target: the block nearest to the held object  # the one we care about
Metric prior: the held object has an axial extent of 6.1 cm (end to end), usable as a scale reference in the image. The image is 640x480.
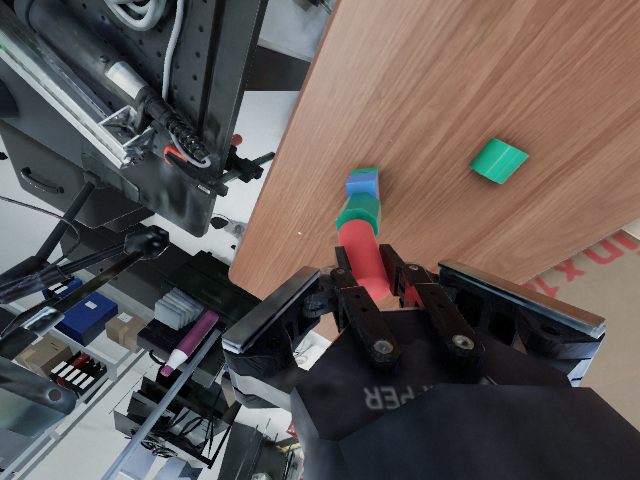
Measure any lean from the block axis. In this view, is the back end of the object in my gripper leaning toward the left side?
No
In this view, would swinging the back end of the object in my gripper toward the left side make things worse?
No
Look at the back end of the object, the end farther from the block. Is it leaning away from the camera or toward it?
Away
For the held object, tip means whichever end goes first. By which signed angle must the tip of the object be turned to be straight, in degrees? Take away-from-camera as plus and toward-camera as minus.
+7°
